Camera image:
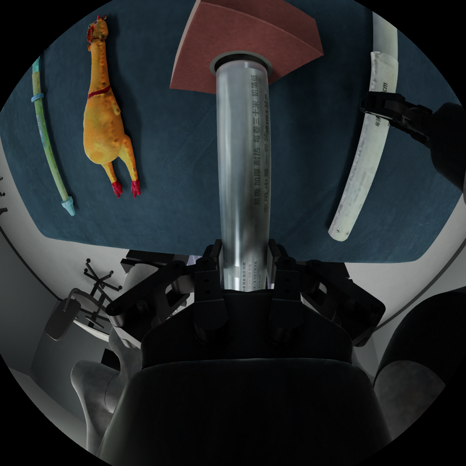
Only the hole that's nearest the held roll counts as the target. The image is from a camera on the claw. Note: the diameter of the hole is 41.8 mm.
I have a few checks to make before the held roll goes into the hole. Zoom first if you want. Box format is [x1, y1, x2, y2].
[130, 0, 370, 240]
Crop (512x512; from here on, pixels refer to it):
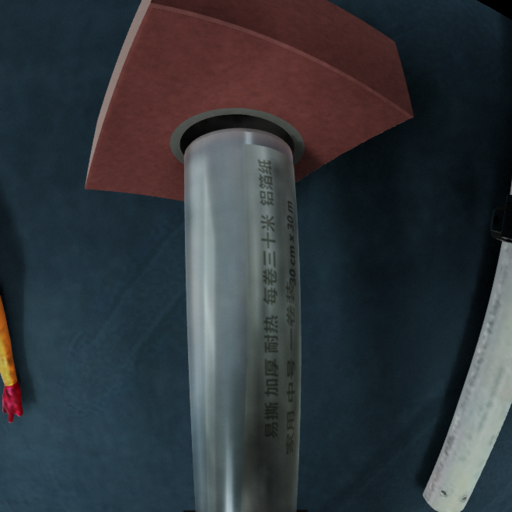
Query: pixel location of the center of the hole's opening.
(237,147)
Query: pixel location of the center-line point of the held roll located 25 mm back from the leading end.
(240,208)
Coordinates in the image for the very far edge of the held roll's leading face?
(236,172)
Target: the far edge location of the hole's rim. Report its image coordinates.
(236,174)
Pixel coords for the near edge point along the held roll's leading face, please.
(239,125)
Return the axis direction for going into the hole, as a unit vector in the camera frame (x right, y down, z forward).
[0.04, -0.96, -0.26]
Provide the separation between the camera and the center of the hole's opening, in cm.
16.2 cm
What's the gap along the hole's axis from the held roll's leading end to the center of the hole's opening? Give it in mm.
4 mm
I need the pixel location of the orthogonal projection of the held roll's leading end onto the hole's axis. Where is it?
(237,155)
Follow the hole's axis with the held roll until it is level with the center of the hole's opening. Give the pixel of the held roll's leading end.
(238,143)
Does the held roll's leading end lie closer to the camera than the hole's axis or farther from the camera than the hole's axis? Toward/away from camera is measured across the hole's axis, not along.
Closer
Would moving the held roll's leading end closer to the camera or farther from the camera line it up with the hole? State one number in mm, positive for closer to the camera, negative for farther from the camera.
-3
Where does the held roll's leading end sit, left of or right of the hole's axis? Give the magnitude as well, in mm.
0 mm
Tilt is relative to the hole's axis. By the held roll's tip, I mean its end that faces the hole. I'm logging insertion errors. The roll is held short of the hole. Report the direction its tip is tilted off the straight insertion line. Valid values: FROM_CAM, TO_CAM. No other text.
TO_CAM
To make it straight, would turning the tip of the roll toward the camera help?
No
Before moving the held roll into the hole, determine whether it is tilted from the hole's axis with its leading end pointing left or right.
Left
